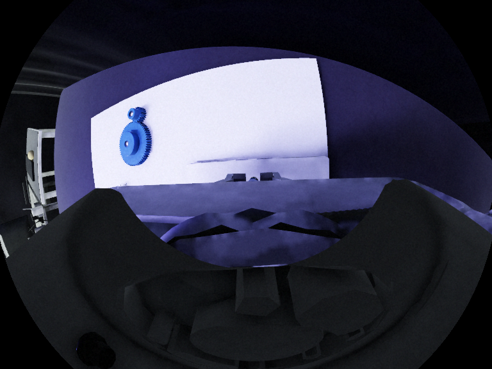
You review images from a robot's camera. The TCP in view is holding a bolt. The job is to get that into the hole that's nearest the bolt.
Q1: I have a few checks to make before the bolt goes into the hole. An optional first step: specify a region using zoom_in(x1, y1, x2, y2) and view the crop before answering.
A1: zoom_in(190, 130, 290, 230)
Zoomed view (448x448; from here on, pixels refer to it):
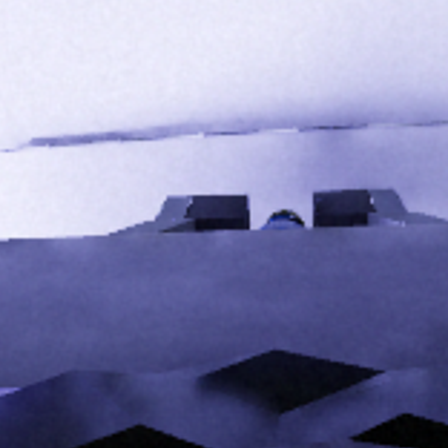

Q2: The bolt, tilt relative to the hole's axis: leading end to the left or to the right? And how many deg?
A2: Can't tell exactly from this view: somewhere between 64° left and 20° right. A closer look or another angle would help.

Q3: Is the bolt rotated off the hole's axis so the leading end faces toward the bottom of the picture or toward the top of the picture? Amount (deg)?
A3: Hard to tell from this view: somewhere between 40° up and 44° down. I'd look again from closer, or from another side.

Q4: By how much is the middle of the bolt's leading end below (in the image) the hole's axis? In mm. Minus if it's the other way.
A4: -1.6

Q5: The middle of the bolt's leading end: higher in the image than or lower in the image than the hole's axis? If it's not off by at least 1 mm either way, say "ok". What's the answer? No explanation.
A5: Higher

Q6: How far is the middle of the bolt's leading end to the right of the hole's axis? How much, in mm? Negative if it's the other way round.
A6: 1.7

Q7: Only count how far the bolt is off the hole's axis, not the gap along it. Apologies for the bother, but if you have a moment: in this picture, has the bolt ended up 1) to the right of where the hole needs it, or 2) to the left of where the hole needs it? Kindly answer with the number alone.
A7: 1

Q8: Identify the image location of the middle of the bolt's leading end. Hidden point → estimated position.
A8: x=284, y=232

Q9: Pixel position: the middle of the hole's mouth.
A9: x=285, y=230

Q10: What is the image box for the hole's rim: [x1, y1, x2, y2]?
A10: [265, 210, 305, 250]

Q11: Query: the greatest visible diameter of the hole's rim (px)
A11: 41 px

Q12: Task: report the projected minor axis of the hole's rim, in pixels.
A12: 39 px

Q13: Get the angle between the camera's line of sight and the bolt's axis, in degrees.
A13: 11°

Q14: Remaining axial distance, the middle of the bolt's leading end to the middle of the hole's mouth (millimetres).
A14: Can't tell exactly from nearly end-on: roughly 9 to 27 mm. A look from the side would settle it.

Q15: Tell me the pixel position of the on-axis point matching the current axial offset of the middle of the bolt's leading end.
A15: x=276, y=239
